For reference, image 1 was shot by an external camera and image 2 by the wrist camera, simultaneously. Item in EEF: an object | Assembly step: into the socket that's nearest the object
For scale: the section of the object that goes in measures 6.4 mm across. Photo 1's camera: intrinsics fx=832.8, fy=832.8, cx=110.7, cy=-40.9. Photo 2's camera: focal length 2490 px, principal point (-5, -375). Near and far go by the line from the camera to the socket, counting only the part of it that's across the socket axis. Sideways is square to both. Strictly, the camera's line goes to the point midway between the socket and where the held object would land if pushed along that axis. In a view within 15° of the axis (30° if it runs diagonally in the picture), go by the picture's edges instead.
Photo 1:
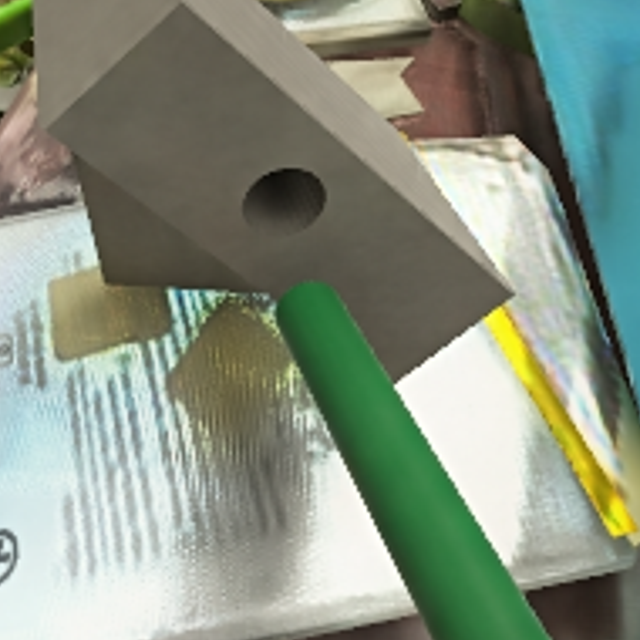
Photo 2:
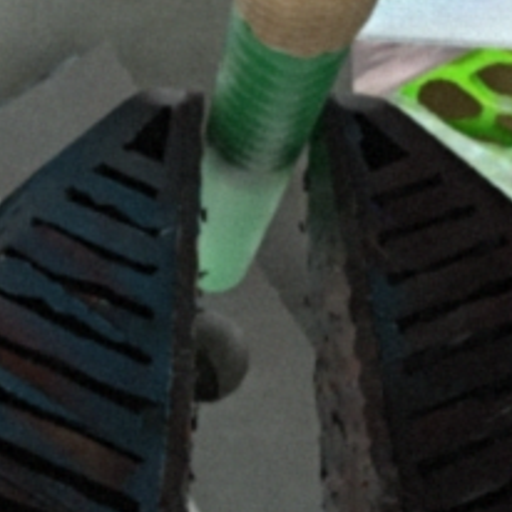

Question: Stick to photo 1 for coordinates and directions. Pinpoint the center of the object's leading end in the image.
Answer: (304, 305)
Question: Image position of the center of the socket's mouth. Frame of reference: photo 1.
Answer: (284, 203)
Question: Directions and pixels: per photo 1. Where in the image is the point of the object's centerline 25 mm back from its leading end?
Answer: (456, 578)
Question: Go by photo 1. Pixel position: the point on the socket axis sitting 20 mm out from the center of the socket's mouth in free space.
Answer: (366, 386)
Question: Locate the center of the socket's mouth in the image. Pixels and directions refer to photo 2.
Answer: (204, 355)
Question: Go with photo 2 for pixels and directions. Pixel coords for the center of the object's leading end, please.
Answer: (214, 255)
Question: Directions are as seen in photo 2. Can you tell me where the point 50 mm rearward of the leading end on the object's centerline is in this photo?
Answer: (240, 173)
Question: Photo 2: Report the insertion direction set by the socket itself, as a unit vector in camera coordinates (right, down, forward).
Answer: [-0.04, 0.40, 0.92]
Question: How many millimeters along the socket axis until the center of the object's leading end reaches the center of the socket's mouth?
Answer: 4.9 mm
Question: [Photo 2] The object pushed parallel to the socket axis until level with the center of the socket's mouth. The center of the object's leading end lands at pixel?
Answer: (207, 265)
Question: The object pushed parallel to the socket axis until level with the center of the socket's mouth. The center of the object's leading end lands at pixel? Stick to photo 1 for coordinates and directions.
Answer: (288, 267)
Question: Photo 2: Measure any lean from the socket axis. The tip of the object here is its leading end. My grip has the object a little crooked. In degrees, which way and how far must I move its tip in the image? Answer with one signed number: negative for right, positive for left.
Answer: 5°
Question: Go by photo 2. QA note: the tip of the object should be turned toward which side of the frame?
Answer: Left
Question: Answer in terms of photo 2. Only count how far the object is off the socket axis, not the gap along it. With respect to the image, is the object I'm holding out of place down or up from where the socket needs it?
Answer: up
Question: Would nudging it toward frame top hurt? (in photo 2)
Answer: Yes
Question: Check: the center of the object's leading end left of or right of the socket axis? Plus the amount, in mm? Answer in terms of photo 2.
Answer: right, 0.6 mm
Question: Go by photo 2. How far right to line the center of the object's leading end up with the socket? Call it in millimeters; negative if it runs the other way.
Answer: -0.6
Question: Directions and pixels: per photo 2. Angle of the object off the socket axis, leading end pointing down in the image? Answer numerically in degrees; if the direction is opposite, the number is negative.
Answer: -3
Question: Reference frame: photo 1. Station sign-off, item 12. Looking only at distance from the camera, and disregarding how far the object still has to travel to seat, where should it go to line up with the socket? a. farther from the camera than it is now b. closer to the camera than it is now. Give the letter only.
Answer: b
